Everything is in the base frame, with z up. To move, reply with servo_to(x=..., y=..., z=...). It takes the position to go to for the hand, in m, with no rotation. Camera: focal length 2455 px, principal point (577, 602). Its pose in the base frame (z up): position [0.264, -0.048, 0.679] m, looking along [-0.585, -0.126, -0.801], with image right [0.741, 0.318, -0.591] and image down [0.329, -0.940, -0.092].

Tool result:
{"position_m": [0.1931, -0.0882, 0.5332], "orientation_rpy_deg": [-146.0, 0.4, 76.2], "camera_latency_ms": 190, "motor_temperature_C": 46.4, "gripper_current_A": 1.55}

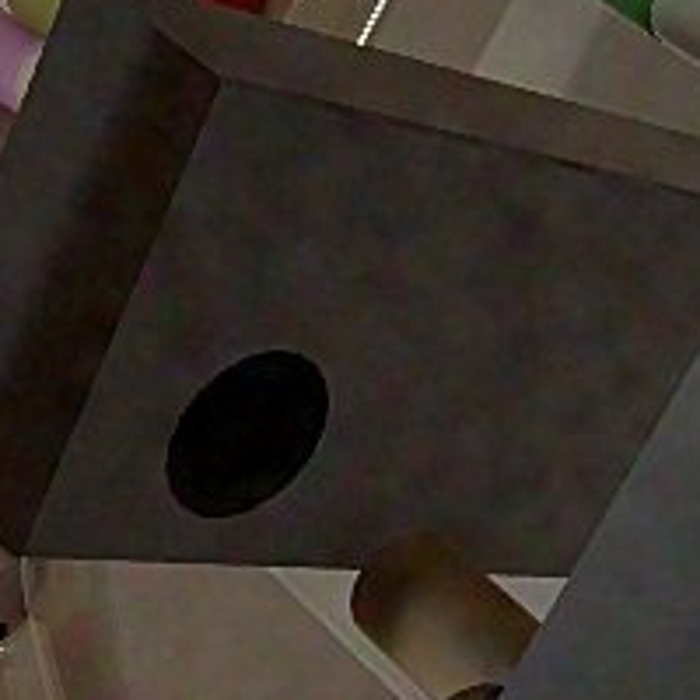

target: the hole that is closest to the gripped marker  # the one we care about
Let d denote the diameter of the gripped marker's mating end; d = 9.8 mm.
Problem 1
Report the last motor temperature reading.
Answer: 46.4 C
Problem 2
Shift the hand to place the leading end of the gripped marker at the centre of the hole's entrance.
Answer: servo_to(x=0.1819, y=-0.0812, z=0.5421)
